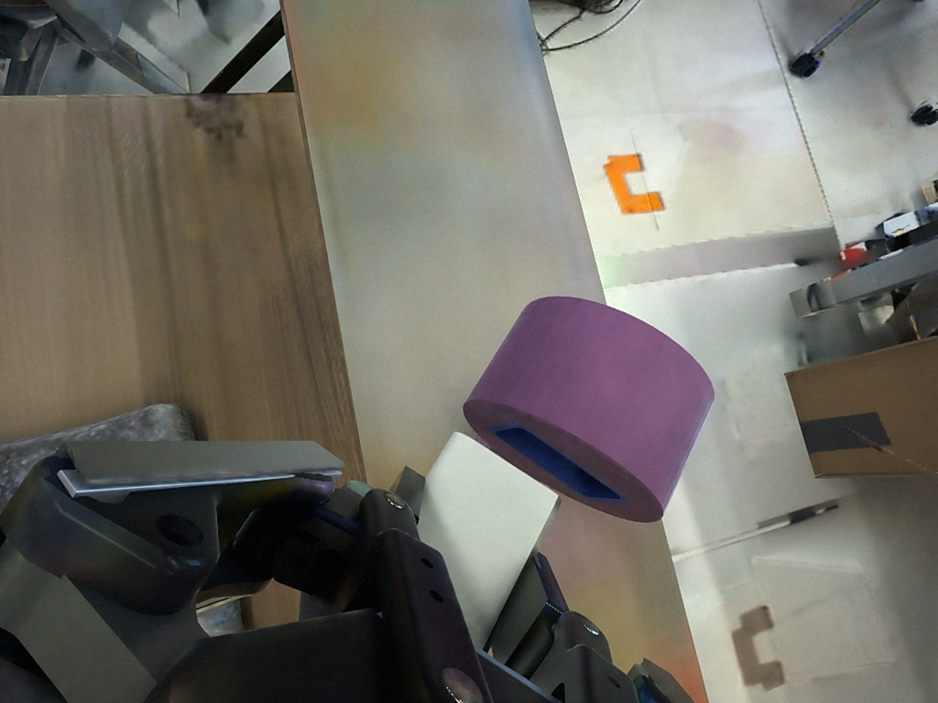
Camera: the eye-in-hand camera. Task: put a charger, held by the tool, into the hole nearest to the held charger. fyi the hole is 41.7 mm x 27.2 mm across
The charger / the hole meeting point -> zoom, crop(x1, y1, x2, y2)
crop(360, 220, 700, 560)
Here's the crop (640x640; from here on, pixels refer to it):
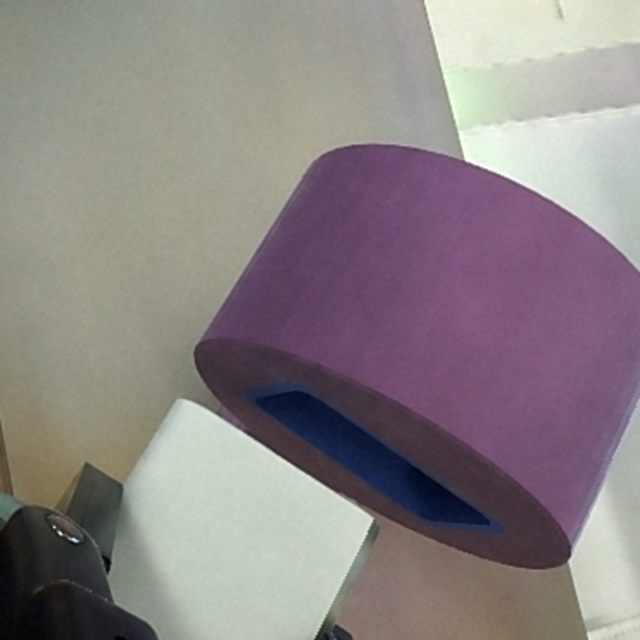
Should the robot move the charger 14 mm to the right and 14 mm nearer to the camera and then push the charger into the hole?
Not yet. That move goes the wrong way. Tilt the charger's tail end 3° further from the camera, pivoting on its leading end. Twist it 12° clockwise, as seen from its tail end. Shift the charger 14 mm to the right and 14 mm further from the camera. Then push it straight in.
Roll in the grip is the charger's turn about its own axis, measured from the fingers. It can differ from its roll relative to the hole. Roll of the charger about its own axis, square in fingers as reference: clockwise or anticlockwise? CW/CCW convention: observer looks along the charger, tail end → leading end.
Anticlockwise
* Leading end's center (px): [269, 468]
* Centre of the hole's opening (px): [368, 459]
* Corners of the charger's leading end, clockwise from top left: [180, 391], [391, 522], [349, 538], [163, 422]
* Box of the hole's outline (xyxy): [248, 388, 501, 526]
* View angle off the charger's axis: 76°
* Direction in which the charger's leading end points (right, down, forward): [0.50, -0.78, 0.38]
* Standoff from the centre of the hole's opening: 13 mm
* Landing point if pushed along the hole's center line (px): [308, 401]
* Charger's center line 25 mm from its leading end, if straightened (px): [190, 606]
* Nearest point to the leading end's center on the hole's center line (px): [333, 524]
